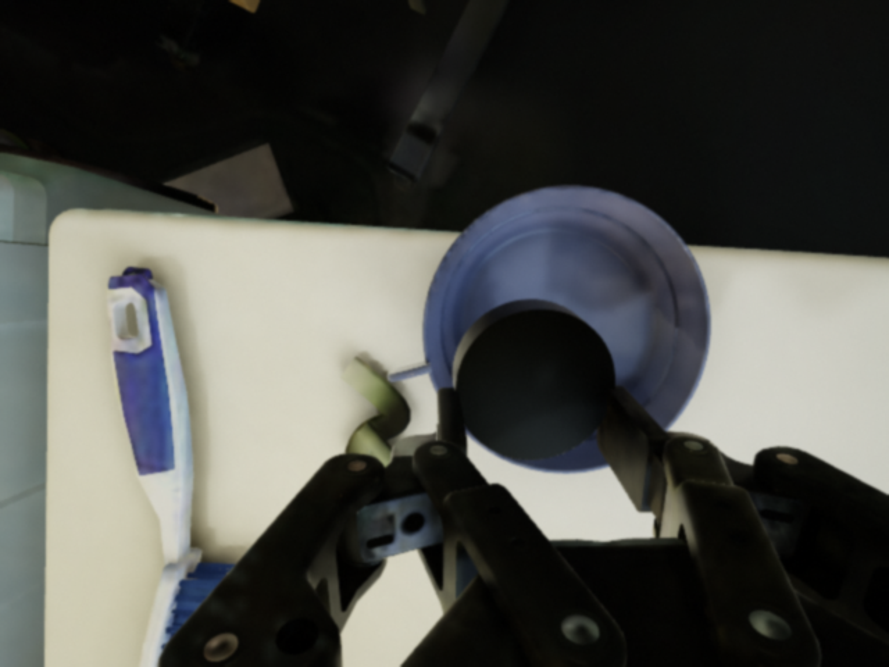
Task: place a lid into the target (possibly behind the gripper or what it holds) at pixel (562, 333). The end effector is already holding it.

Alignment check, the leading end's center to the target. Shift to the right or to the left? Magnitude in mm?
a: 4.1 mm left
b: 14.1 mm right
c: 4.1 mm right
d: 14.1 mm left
b
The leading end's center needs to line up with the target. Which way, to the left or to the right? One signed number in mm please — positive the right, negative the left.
14.1
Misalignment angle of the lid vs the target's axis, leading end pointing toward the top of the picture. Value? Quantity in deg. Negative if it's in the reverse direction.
11
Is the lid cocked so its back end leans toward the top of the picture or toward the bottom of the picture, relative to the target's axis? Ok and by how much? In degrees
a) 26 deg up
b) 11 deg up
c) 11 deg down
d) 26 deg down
c
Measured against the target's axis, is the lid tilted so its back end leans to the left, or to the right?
Right
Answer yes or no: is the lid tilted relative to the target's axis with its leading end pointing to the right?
No
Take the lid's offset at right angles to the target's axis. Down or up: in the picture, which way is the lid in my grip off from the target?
down
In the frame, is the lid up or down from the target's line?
It's down from the line in the frame.
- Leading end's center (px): (526, 371)
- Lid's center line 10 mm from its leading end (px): (533, 382)
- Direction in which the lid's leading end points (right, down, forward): [-0.05, -0.28, 0.96]
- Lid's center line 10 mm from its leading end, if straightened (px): (527, 376)
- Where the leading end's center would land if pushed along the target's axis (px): (524, 360)
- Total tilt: 14 deg
